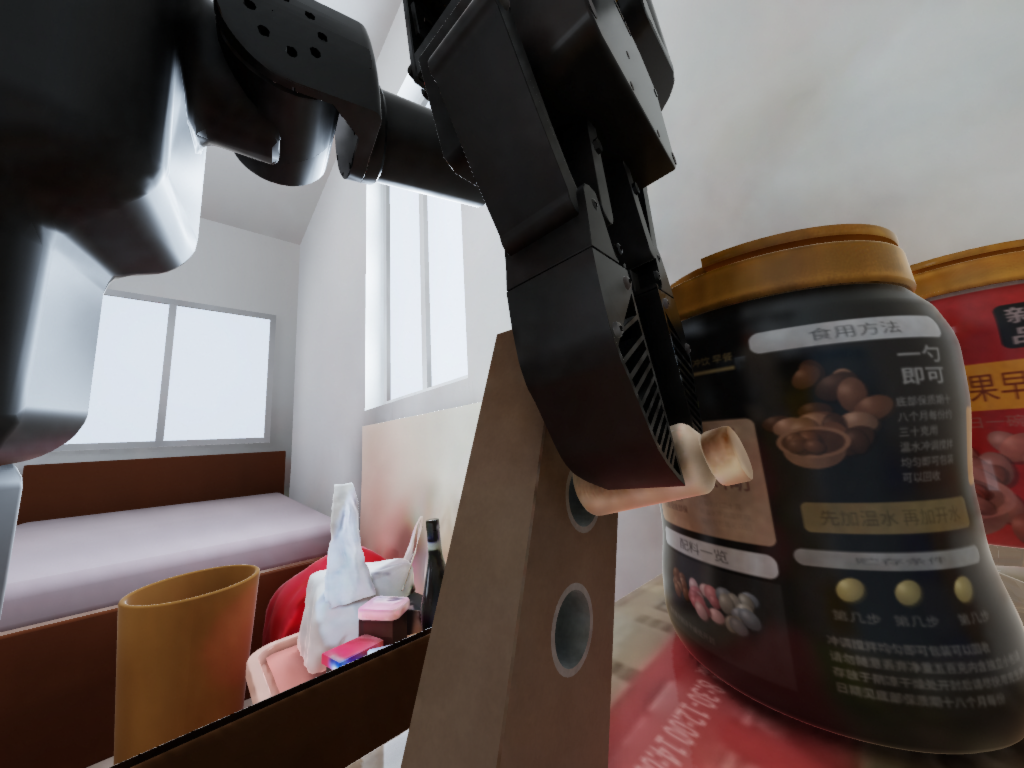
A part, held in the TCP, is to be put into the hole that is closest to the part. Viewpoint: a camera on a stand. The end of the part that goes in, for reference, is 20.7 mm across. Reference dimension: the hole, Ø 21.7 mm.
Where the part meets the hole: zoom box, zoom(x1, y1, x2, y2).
zoom(460, 350, 800, 690)
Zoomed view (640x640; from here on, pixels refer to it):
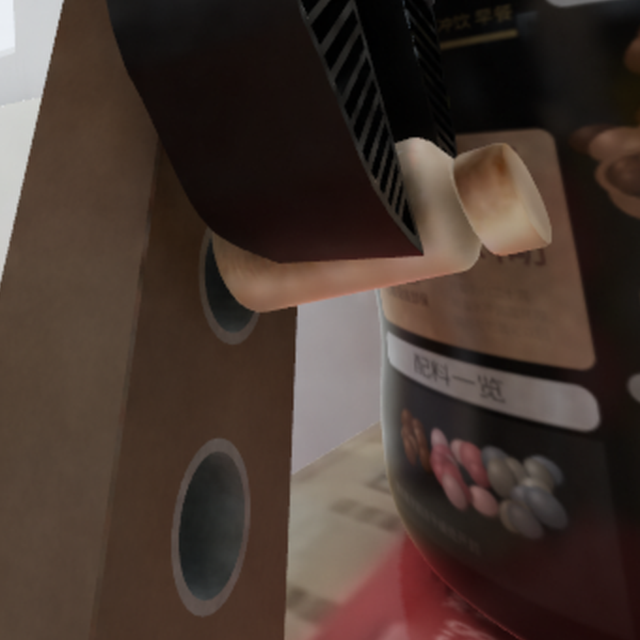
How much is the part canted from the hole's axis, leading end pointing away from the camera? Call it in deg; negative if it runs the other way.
4
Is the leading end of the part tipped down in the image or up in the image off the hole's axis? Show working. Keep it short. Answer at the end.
Leading end at [241, 255]
30 mm back along its center line: [398, 214]
If it were straight, that would be at [412, 262]
The difference has a component of 47.4 px up in the image
At about 6.57 px/mm, that's 47.4 / 6.57 = 7.2 mm
Its back end leans asin(7.2 / 30) = 14° that way, so its leading end points down in the image
=> down
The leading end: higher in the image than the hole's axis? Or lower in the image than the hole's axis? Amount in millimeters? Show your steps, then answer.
Leading end at [241, 255], hole at [233, 273]
Gap along the axis ≈ 5.6 mm
Pushed straight in, it lands at [215, 254]
Its miss has a component of 18.2 px up in the image
Scale that way ≈ 5.37 px/mm
Offset = 18.2 / 5.37 = 3.4 mm
=> 3.4 mm higher
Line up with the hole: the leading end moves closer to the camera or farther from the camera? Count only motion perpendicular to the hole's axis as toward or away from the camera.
farther
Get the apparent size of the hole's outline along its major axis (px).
115
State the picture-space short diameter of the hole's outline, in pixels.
55
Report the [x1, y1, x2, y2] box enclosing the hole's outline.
[204, 217, 259, 332]
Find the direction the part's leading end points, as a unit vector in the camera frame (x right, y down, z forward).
[-0.70, 0.39, 0.59]
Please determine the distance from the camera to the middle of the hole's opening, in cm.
13.8 cm
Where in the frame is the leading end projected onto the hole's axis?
[259, 275]
